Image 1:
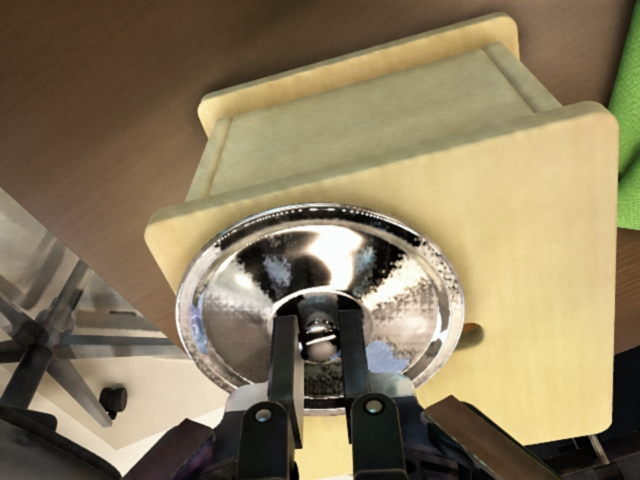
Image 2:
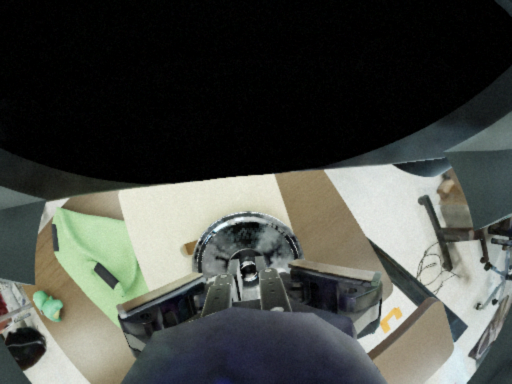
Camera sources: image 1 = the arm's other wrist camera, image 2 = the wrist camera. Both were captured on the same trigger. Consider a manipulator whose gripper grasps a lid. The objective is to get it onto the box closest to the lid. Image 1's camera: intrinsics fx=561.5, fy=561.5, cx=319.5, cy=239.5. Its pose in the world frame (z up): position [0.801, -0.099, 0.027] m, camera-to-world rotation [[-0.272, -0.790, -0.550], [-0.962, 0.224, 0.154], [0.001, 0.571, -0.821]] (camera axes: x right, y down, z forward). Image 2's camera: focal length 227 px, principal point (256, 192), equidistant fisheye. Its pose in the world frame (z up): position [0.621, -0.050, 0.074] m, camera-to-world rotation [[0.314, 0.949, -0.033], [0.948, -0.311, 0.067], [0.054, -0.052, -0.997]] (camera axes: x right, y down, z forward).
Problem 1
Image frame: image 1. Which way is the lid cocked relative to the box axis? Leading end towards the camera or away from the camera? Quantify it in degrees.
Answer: 1° towards
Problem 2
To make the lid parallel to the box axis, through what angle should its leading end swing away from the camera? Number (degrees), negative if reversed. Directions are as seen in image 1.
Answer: 1
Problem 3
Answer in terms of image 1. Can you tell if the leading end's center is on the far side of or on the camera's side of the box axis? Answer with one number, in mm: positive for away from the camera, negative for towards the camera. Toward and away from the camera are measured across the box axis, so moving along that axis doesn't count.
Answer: -22.5
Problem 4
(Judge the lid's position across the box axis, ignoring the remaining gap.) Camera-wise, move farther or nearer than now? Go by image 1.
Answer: Farther
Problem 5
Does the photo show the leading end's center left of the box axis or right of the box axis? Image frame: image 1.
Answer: Left
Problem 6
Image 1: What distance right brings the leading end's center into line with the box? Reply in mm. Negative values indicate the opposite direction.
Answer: 30.5
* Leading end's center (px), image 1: (320, 321)
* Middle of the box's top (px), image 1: (408, 344)
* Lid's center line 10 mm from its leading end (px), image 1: (320, 342)
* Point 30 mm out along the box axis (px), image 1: (420, 411)
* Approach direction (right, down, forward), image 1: [0.00, -0.57, 0.82]
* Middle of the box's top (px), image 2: (209, 245)
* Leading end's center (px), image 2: (248, 267)
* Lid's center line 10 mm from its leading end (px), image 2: (248, 270)
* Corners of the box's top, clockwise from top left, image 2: (115, 190), (262, 138), (312, 293), (168, 334)
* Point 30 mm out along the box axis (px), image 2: (203, 253)
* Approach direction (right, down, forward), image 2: [-0.05, 0.05, 1.00]
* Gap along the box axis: 7.5 mm
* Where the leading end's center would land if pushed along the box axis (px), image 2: (248, 265)
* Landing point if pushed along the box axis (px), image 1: (320, 306)
